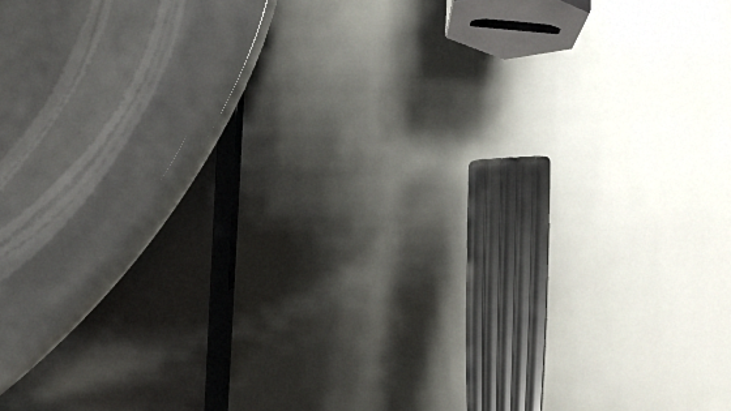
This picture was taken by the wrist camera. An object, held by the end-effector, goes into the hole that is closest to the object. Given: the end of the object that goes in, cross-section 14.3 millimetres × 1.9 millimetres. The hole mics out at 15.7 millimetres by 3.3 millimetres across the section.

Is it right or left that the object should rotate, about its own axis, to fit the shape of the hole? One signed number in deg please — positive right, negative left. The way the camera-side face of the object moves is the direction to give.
19

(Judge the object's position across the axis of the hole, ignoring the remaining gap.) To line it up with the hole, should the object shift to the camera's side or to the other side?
the camera's side

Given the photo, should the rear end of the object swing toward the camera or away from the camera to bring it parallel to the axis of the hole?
away

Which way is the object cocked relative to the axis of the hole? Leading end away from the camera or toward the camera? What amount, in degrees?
2° away

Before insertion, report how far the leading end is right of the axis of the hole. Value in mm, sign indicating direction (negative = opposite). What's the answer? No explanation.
-1
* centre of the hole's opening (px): (515, 25)
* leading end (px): (509, 157)
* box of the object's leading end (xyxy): [469, 154, 550, 161]
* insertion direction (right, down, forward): [0.03, -0.96, 0.27]
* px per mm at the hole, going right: 5.8
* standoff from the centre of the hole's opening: 22 mm
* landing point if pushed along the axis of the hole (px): (512, 43)
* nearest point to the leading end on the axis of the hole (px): (513, 144)
